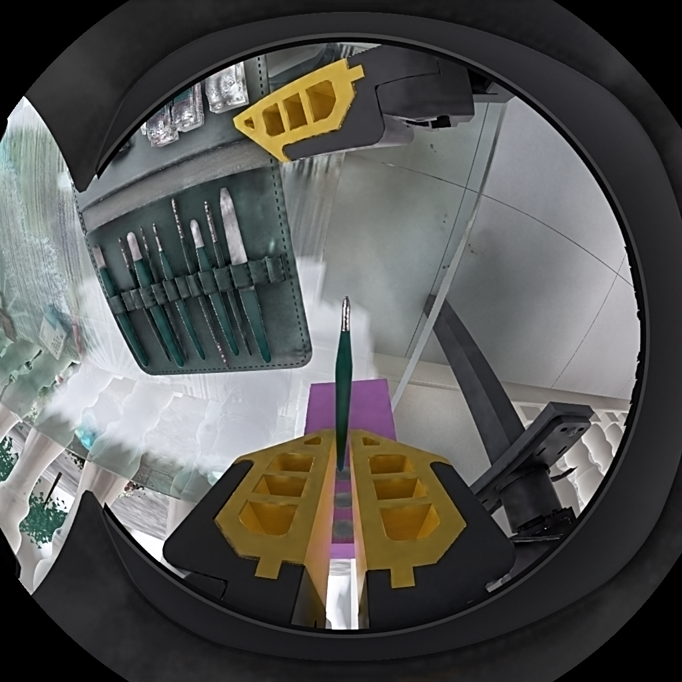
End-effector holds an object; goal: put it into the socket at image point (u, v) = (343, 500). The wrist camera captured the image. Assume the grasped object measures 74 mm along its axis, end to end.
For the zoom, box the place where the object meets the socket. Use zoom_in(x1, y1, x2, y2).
zoom_in(280, 400, 400, 520)
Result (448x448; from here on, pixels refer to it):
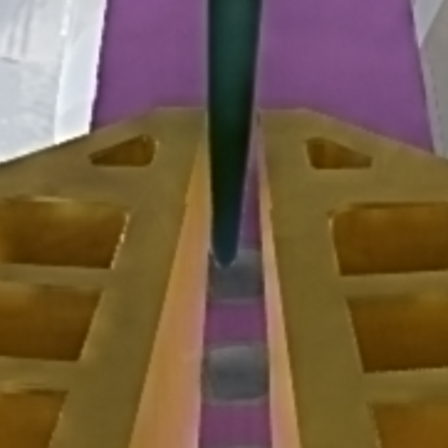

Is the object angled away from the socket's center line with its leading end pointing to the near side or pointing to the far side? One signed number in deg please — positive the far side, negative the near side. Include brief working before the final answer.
If it were straight, the object would be seen about 30° from end-on
It's seen about 33° from end-on
Its rear end leans 33 - 30 = 3° to the far side, so its leading end points to the near side
So: -3

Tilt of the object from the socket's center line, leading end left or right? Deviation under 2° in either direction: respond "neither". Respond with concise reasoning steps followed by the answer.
Leading end at (224, 263)
30 mm back along its center line: (232, 83)
If it were straight, that would be at (188, 101)
The difference has a component of 46.6 px right
At about 11.24 px/mm, that's 46.6 / 11.24 = 4.1 mm
Its rear end leans asin(4.1 / 30) = 8° that way, so its leading end points left
So: left

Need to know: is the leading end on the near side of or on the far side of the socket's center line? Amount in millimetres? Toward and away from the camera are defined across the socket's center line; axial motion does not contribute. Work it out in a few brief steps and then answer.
Leading end at (224, 263), socket at (237, 372)
Gap along the axis ≈ 16.0 mm
Pushed straight in, it lands at (238, 324)
Its miss has a component of 46.6 px to the far side
Scale that way ≈ 7.24 px/mm
Offset = 46.6 / 7.24 = 6.4 mm
So: 6.4 mm to the far side

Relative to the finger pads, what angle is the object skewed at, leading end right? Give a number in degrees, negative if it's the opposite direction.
-3
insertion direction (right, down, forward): [0.10, 0.82, 0.56]
